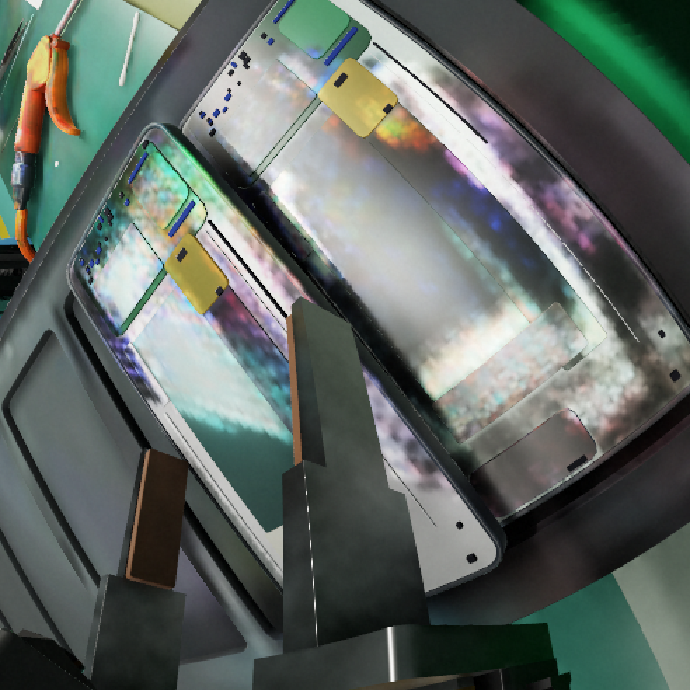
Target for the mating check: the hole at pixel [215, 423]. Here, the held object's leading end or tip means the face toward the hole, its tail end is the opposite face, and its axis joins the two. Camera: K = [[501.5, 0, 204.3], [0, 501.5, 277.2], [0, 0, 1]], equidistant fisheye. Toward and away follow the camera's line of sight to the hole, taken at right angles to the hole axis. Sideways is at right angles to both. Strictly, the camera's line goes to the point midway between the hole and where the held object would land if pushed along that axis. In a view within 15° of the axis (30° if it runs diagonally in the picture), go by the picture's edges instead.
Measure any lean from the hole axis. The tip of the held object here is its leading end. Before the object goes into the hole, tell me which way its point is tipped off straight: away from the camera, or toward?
Toward
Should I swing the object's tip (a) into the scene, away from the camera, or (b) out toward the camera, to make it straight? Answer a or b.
a
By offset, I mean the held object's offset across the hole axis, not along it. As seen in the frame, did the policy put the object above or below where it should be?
Above
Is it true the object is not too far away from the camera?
Yes
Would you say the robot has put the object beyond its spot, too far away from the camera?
No
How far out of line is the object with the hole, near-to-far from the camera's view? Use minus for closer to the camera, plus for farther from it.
-28.2 mm
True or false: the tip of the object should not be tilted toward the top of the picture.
True
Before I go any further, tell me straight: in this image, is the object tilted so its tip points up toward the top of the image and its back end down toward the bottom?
Yes
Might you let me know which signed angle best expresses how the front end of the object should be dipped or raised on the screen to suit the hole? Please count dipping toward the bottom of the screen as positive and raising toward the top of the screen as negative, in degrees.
+4°
